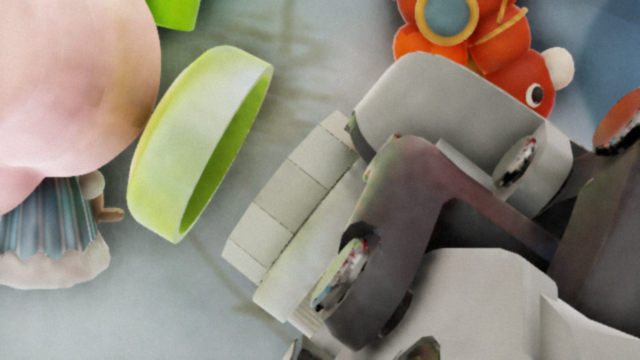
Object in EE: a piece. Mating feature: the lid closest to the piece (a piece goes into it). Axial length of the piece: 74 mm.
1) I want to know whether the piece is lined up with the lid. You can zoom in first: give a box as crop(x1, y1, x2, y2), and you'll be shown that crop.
crop(80, 0, 410, 330)
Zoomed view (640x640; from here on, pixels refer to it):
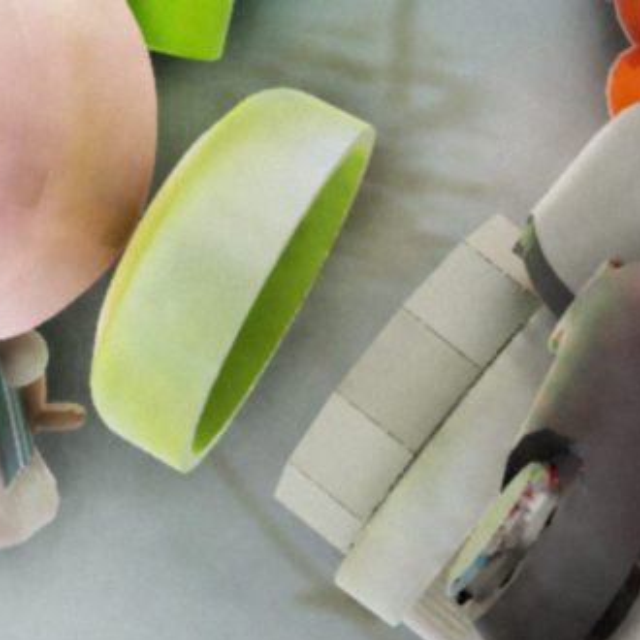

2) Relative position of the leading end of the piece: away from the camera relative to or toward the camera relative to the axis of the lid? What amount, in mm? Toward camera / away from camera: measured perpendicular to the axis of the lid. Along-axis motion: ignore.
10.7 mm toward

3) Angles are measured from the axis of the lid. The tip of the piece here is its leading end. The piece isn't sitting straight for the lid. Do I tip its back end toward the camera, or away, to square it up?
Away

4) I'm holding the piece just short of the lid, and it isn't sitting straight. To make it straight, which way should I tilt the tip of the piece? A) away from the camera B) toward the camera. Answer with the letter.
B

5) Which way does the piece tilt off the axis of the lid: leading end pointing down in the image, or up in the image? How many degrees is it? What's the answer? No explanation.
10 degrees up

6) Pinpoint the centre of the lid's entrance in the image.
(281, 300)

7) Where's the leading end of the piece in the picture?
(392, 356)

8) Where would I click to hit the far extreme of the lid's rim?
(297, 308)

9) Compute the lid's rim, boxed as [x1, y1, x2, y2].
[192, 148, 365, 454]

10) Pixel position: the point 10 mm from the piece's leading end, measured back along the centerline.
(467, 417)

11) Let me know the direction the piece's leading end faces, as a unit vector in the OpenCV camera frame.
[-0.78, -0.62, 0.08]

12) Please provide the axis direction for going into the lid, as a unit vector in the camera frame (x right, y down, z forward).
[-0.88, -0.48, -0.01]

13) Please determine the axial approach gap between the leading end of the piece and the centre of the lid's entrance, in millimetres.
14.0

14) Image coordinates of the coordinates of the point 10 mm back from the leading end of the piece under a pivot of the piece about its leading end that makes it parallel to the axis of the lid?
(477, 403)

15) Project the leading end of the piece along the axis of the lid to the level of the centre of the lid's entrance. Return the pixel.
(272, 291)

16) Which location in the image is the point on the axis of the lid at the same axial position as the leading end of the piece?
(392, 361)
